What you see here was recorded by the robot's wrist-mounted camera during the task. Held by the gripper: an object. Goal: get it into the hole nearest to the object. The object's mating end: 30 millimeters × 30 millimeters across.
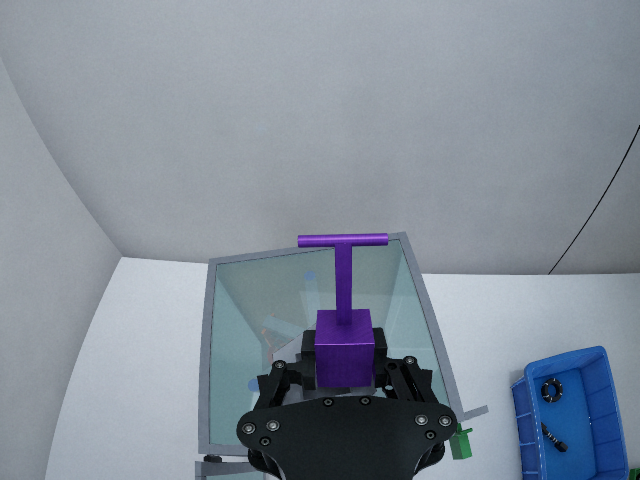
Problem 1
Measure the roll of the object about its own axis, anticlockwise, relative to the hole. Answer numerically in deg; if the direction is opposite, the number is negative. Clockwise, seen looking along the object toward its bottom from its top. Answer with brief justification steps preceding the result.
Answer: Across its bottom, its midline runs from (318, 368) to (369, 368)
Matched to the hole, that would run from (319, 371) to (368, 365)
So it's rolled about 9° clockwise
Final answer: -9
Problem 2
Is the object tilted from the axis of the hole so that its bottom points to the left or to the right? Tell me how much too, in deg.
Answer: Left, 5°
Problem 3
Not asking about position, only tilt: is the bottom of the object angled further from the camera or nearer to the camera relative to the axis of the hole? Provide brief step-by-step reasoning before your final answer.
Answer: If it were straight, the object would be seen about 16° from end-on
It's seen about 43° from end-on
Its top leans 43 - 16 = 27° further from the camera, so its bottom points nearer to the camera
Final answer: Nearer
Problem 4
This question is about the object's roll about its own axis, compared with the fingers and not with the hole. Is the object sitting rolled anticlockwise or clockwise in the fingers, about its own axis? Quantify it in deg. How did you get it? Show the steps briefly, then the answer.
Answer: Across its bottom, its midline runs from (318, 368) to (369, 368)
Square in the fingers, that would run from (318, 369) to (369, 367)
So it's rolled about 1° clockwise
Final answer: Clockwise, 1°
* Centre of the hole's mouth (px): (322, 373)
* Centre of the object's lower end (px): (344, 368)
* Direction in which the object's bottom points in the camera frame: [0.05, 0.92, 0.39]
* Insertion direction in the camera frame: [0.08, 0.64, 0.77]
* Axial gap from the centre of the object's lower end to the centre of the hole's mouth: 11.4 mm
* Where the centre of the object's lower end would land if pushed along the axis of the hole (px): (344, 373)
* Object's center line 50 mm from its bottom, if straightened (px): (343, 339)
